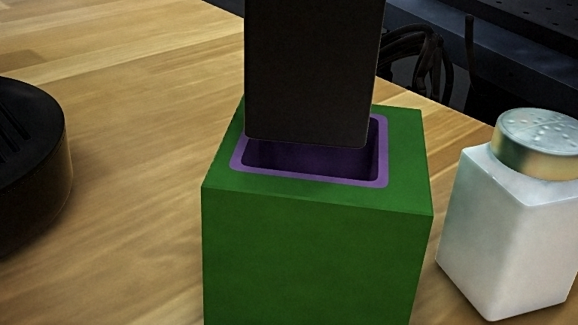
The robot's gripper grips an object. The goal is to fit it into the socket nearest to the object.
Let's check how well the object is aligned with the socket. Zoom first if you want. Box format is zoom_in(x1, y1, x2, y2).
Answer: zoom_in(200, 0, 490, 290)
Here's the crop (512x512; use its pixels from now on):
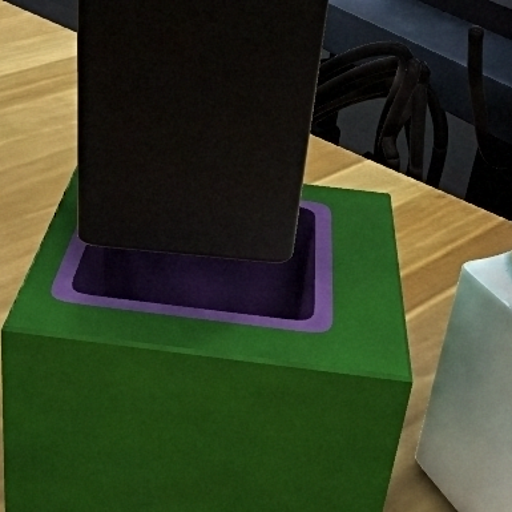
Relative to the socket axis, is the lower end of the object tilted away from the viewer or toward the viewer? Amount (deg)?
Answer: 4° away
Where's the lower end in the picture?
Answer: (191, 204)
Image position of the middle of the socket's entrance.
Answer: (201, 247)
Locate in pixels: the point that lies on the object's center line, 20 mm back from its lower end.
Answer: (198, 100)
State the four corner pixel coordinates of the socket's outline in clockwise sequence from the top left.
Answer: (109, 185), (315, 208), (314, 322), (67, 292)
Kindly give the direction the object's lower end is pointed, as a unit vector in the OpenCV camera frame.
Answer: [-0.04, 0.81, 0.58]
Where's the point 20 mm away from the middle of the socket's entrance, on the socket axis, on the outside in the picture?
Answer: (211, 144)
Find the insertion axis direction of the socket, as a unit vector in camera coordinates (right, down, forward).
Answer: [-0.06, 0.84, 0.53]
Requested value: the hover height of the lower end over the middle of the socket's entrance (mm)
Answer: 7.9
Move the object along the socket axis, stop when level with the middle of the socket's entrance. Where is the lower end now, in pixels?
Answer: (188, 243)
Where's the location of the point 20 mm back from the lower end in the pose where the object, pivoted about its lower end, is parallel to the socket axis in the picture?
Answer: (200, 97)
